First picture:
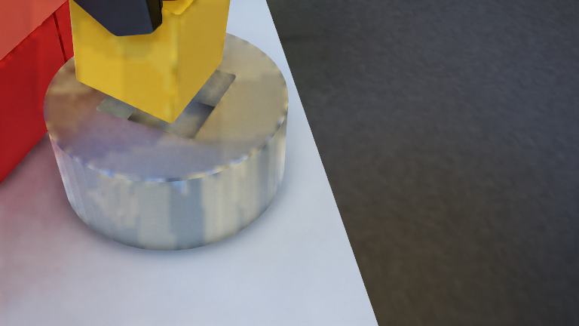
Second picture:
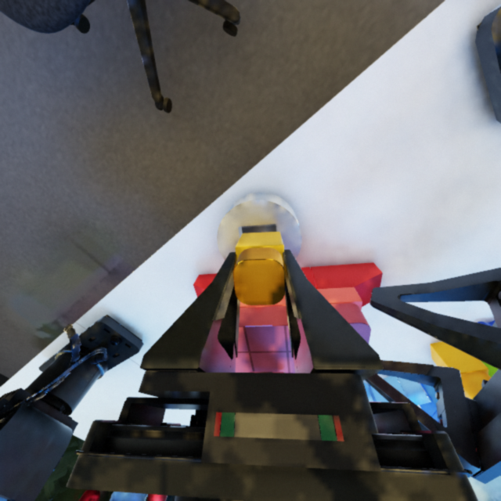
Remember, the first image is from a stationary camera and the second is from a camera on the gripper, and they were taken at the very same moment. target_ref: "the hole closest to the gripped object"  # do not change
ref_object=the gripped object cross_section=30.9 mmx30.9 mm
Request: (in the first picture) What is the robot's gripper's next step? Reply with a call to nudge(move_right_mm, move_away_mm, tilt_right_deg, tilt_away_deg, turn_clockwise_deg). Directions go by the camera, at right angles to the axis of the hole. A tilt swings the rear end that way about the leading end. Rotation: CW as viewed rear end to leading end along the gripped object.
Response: nudge(4.1, 0.7, -7, 6, -2)
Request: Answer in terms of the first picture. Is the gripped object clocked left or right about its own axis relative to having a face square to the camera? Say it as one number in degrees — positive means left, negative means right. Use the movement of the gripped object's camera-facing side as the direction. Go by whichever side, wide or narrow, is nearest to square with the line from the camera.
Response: 30
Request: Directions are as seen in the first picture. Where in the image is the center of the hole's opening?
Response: [168, 91]
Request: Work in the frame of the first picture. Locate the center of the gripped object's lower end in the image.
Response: [151, 70]
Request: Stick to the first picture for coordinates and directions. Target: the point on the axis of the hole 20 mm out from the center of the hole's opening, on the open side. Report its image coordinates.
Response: [162, 37]
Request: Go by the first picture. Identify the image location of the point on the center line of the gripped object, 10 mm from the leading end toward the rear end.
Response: [152, 44]
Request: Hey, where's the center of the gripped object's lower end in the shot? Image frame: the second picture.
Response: [261, 250]
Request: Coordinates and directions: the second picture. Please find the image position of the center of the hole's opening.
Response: [258, 242]
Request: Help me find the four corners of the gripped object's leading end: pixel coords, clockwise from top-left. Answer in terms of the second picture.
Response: [241, 233], [280, 231], [280, 267], [244, 268]
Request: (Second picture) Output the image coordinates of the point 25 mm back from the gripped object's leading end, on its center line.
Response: [260, 261]
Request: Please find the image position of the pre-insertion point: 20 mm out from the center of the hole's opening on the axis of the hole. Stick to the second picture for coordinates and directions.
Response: [257, 253]
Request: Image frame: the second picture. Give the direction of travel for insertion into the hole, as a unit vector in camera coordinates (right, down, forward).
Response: [0.09, -0.46, 0.88]
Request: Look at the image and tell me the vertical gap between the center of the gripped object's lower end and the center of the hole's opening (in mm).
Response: 9.3
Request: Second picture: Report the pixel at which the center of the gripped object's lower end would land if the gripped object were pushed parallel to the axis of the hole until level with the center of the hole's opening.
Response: [262, 245]
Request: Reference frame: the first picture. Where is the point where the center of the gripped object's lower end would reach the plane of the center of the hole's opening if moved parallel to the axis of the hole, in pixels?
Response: [155, 94]
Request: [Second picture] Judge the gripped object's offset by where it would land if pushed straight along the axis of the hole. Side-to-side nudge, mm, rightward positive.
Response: -3.3 mm
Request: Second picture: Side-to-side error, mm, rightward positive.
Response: 3.3 mm
